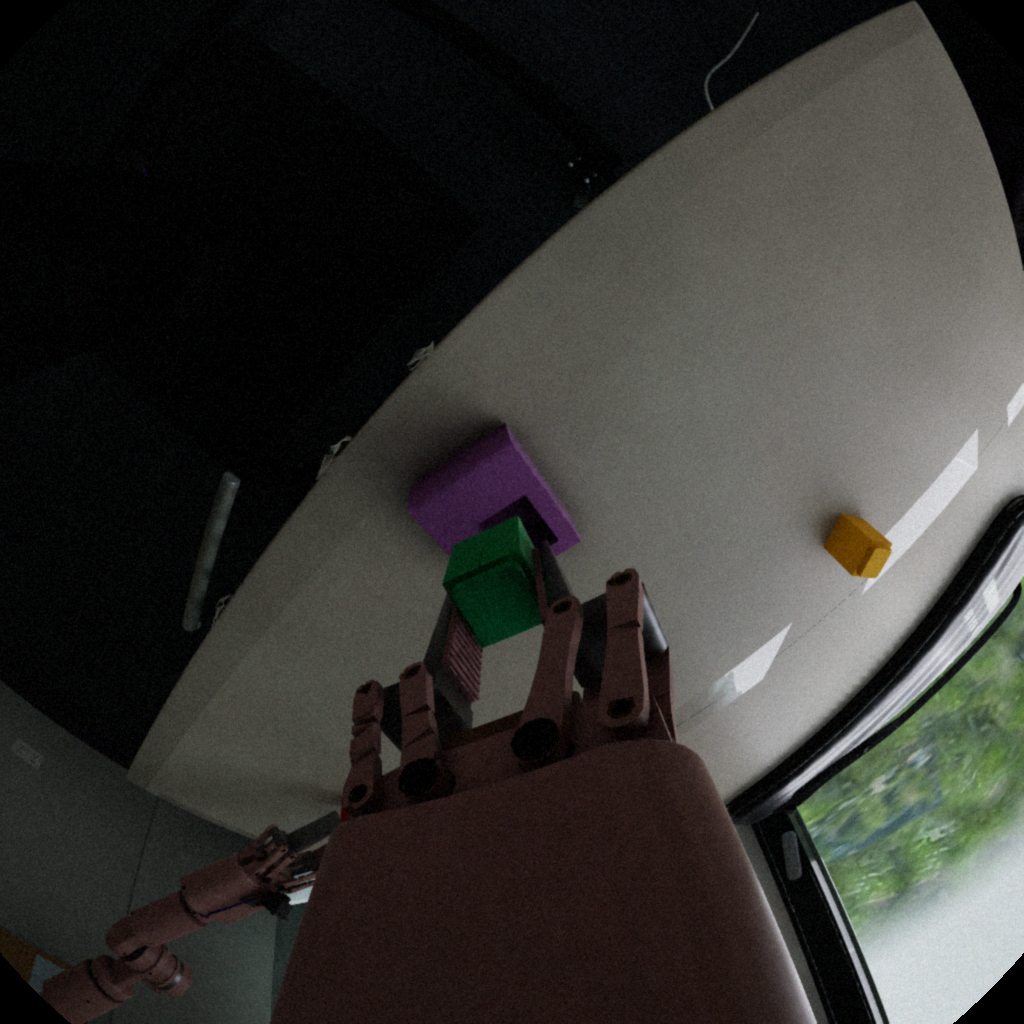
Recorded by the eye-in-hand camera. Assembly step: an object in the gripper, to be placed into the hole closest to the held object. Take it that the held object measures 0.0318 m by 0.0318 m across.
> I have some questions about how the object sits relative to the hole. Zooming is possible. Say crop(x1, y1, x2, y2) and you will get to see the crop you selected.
crop(350, 370, 650, 670)
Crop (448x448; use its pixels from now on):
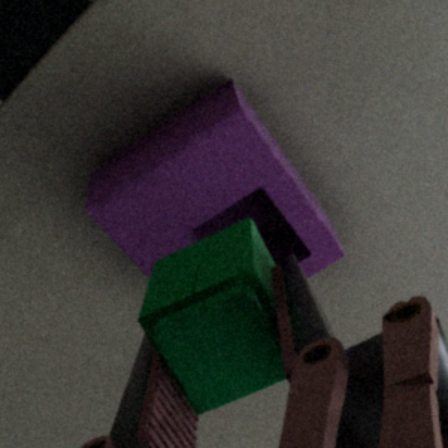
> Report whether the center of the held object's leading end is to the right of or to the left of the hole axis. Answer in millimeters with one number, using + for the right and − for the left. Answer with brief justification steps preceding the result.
Leading end at (226, 284), hole at (246, 247)
Gap along the axis ≈ 29.8 mm
Pushed straight in, it lands at (217, 231)
Its miss has a component of 25.5 px to the left
Scale that way ≈ 2.96 px/mm
Offset = 25.5 / 2.96 = 8.6 mm
So: -8.6
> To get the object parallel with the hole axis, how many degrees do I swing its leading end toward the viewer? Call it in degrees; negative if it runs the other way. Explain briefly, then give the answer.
Leading end at (226, 284)
30 mm back along its center line: (224, 330)
If it were straight, that would be at (237, 350)
The difference has a component of 20.0 px toward the viewer
At about 2.87 px/mm, that's 20.0 / 2.87 = 7.0 mm
Its rear end leans asin(7.0 / 30) = 13° that way, so its leading end points away from the viewer
So: 13
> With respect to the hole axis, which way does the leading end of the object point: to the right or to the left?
Right
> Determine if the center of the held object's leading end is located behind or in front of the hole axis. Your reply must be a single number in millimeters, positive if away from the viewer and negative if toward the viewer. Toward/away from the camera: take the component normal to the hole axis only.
-8.5
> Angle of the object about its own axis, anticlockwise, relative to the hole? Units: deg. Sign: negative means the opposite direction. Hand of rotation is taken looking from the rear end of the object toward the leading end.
-8
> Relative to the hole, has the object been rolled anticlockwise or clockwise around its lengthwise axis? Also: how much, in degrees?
Clockwise, 8°
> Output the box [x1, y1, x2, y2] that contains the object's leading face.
[154, 216, 296, 346]
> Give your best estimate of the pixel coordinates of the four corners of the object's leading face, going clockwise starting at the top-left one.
(154, 261), (250, 216), (296, 305), (203, 346)
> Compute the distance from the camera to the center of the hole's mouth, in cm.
23.7 cm
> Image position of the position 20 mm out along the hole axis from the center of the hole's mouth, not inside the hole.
(254, 281)
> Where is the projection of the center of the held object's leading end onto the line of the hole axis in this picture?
(258, 300)
